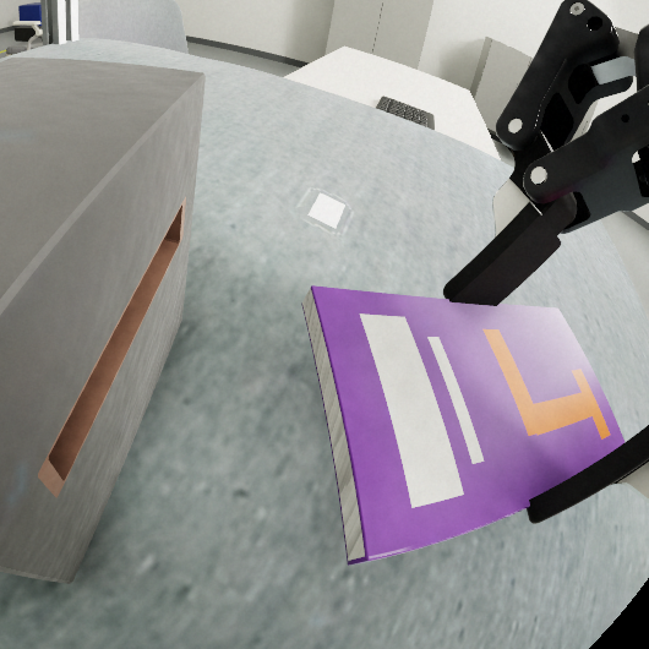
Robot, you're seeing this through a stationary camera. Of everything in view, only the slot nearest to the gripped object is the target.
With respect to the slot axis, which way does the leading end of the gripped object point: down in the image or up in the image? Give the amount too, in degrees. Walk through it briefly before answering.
Leading end at [332, 410]
50 mm back along its center line: [492, 397]
If it were straight, that would be at [518, 435]
The difference has a component of 35.3 px up in the image
At about 4.09 px/mm, that's 35.3 / 4.09 = 8.6 mm
Its tail end leans asin(8.6 / 50) = 10° that way, so its leading end points down in the image
Answer: down, 10°
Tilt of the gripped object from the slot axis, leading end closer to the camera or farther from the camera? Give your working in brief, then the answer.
Leading end at [332, 410]
50 mm back along its center line: [492, 397]
If it were straight, that would be at [518, 435]
The difference has a component of 27.2 px farther from the camera
At about 2.36 px/mm, that's 27.2 / 2.36 = 11.5 mm
Its tail end leans asin(11.5 / 50) = 13° that way, so its leading end points closer to the camera
Answer: closer
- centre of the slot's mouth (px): [132, 320]
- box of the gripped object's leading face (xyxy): [300, 284, 368, 566]
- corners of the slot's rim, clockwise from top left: [182, 203], [179, 242], [63, 481], [47, 458]
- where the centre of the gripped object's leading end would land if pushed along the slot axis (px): [122, 355]
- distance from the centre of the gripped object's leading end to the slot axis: 7.6 mm
